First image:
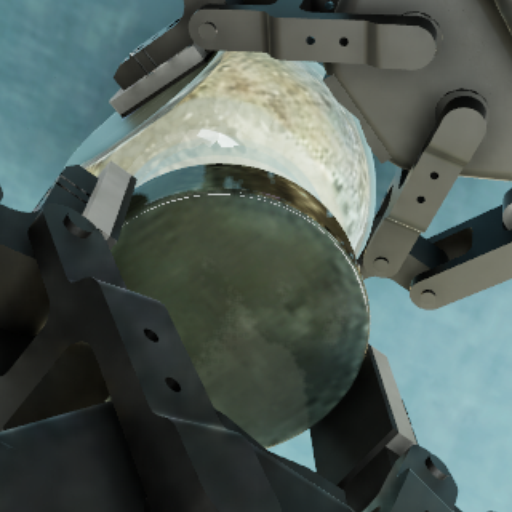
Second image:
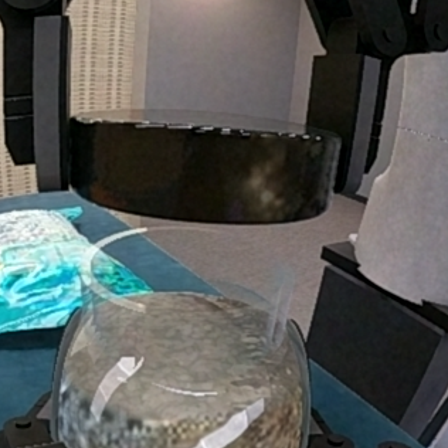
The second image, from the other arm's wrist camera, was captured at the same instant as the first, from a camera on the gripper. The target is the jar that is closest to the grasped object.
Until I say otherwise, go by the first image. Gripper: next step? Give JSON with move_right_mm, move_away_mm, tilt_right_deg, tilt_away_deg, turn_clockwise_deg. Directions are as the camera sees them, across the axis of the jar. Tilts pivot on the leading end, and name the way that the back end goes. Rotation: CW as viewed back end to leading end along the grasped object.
{"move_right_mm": -0.3, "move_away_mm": 2.9, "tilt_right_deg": 0, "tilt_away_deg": 0, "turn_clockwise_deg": 0}

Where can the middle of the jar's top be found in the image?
(220, 266)

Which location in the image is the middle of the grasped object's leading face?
(220, 296)

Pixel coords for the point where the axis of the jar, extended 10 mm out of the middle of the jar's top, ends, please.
(219, 283)

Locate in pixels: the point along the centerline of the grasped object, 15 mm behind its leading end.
(220, 327)

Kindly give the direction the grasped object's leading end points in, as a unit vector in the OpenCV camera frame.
[-0.06, -0.37, 0.93]

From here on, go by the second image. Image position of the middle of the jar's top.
(187, 261)

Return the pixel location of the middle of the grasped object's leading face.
(201, 183)

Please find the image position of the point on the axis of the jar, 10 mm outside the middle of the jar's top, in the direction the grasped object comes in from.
(190, 227)

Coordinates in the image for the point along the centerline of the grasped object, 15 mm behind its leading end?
(206, 125)

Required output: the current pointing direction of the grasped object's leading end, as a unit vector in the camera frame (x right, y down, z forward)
[-0.06, 0.85, 0.52]

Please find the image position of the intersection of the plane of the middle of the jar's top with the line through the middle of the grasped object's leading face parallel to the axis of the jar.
(195, 264)

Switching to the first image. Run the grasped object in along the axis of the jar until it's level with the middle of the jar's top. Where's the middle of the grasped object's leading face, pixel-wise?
(221, 256)
